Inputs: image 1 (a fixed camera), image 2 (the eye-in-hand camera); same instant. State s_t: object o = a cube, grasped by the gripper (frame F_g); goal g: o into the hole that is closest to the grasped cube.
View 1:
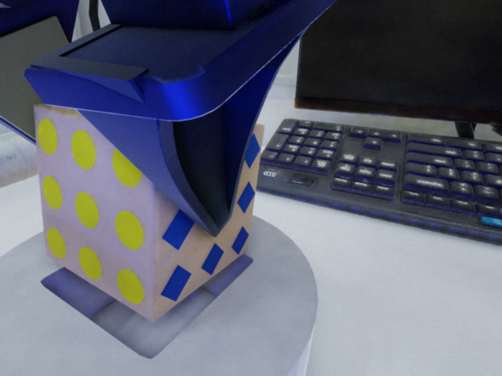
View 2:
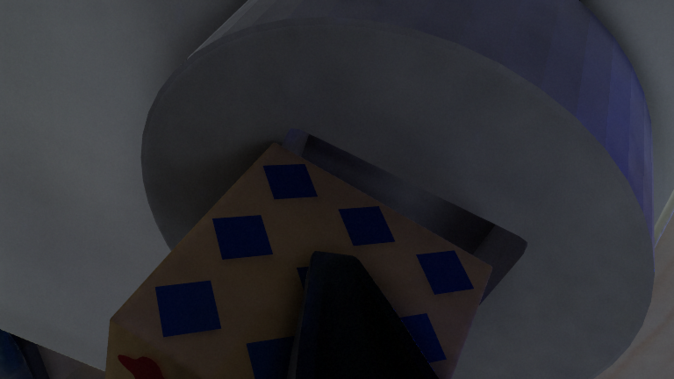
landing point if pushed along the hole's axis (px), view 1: (155, 262)
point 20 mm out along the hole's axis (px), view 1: (151, 226)
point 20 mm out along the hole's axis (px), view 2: (340, 319)
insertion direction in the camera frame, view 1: [-0.06, 0.92, 0.40]
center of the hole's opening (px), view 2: (366, 258)

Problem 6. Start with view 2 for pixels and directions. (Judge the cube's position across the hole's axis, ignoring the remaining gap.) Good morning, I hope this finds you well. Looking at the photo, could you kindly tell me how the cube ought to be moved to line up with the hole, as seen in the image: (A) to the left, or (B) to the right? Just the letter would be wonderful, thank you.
B
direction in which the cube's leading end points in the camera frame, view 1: [-0.12, 0.94, 0.33]
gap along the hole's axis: 4.1 mm
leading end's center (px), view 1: (155, 254)
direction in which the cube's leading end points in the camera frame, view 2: [0.42, -0.57, 0.70]
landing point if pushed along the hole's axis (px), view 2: (352, 260)

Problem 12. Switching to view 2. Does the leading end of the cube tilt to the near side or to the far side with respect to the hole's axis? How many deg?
1° to the far side

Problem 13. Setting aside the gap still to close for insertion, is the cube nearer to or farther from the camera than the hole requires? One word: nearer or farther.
farther

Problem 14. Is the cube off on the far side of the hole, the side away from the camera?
Yes

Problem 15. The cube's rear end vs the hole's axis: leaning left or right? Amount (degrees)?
6° left

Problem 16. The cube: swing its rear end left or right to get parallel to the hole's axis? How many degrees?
6° right
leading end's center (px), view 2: (347, 271)
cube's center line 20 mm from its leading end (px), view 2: (311, 328)
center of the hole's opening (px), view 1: (155, 269)

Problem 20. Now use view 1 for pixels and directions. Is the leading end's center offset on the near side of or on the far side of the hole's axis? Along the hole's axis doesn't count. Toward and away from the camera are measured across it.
far side

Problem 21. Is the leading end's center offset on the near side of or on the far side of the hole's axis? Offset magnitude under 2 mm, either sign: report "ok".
far side
